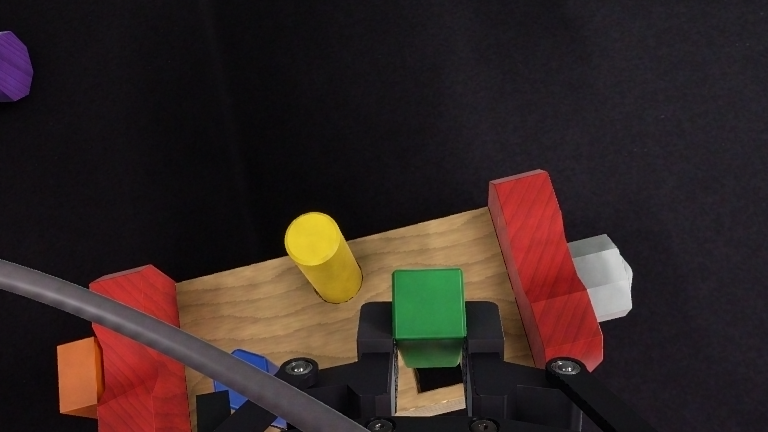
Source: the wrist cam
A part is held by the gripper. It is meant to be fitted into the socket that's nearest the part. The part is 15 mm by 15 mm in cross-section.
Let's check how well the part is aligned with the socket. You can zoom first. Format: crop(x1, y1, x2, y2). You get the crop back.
crop(370, 270, 530, 430)
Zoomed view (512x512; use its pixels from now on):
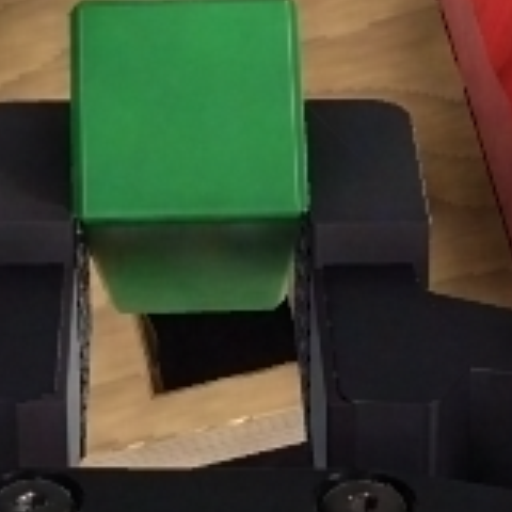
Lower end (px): x=194, y=224
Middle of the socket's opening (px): x=213, y=296
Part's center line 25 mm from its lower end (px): x=191, y=178
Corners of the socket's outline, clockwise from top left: x=116, y=237, x=271, y=199, x=312, y=357, x=153, y=395
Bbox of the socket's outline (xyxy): [116, 199, 312, 395]
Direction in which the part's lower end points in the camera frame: [0.07, 0.31, 0.95]

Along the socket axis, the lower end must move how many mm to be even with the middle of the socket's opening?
Can't tell exactly from nearly end-on: about 9 to 32 mm. A side view would help.
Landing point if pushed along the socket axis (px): x=208, y=275

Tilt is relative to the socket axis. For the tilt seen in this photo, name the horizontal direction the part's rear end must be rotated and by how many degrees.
Left, 3°

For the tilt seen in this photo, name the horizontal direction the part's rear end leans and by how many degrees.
Right, 3°

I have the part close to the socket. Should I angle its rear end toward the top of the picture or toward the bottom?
Top

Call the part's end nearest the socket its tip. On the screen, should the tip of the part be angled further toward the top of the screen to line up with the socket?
No

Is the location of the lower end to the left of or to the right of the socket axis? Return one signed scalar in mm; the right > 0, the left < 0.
-0.4

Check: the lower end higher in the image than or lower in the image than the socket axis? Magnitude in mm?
Higher, 2.0 mm

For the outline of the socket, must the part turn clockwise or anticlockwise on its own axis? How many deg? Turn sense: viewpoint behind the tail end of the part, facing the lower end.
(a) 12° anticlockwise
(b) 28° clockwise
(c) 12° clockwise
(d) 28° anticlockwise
a
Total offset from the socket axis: 2.1 mm
